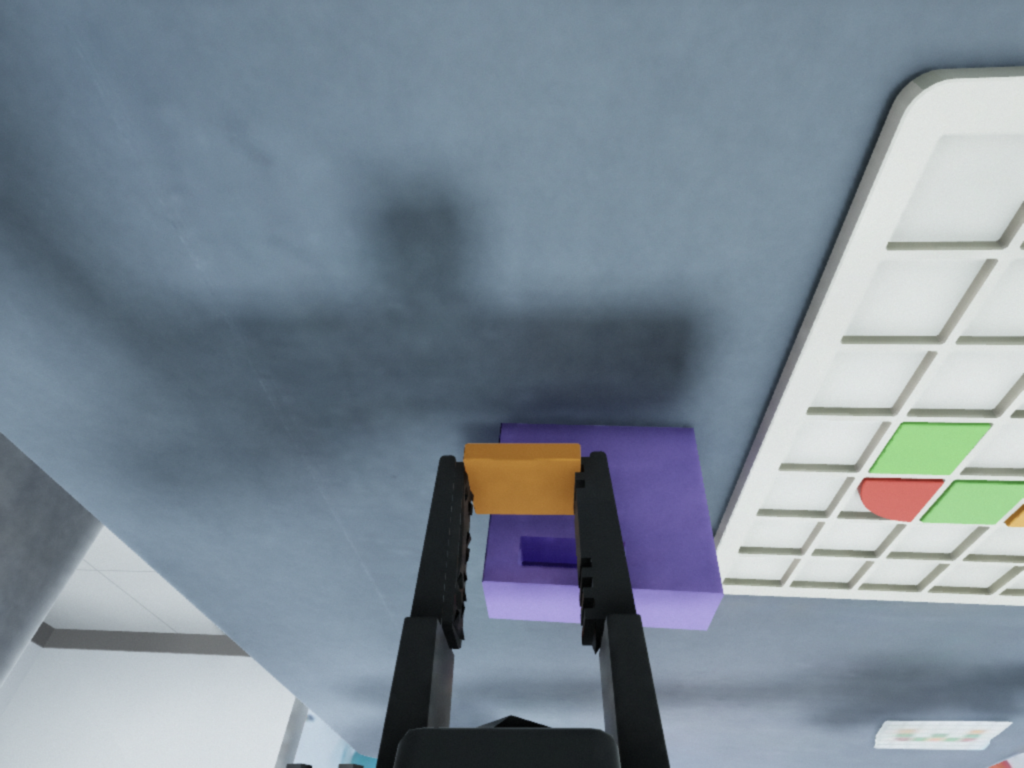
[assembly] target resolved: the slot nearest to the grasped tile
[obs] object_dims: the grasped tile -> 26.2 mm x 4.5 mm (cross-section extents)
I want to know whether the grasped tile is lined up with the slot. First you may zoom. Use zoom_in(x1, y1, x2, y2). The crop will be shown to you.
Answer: zoom_in(410, 360, 730, 680)
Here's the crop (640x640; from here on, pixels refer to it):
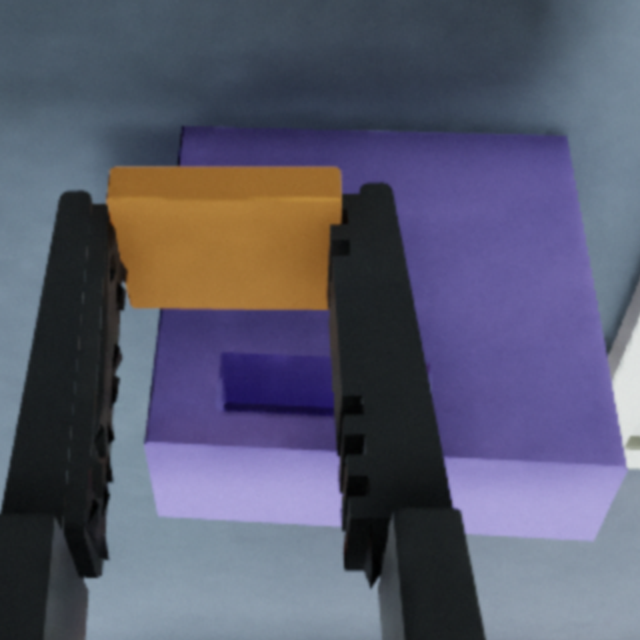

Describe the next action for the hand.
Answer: Swing the grasped tile's tail end 4.3° away from the viewer, pivoting on its leading end. Turn it 2.1° clockwise, as seen from its tail end. Move the grasped tile 12 mm to the right. Then guide it straight in.

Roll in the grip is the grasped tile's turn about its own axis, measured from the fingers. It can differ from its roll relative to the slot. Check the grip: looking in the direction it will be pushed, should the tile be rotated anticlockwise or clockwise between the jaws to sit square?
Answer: It should be rotated anticlockwise between the jaws.
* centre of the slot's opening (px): (323, 385)
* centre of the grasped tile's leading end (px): (232, 294)
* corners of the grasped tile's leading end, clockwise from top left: (132, 278), (334, 279), (335, 311), (130, 309)
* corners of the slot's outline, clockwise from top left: (219, 352), (430, 361), (434, 421), (214, 410)
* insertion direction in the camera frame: [0.05, 0.70, 0.72]
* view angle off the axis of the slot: 28.0°
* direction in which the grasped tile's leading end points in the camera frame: [0.06, 0.64, 0.77]
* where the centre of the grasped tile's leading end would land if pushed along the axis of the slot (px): (238, 392)
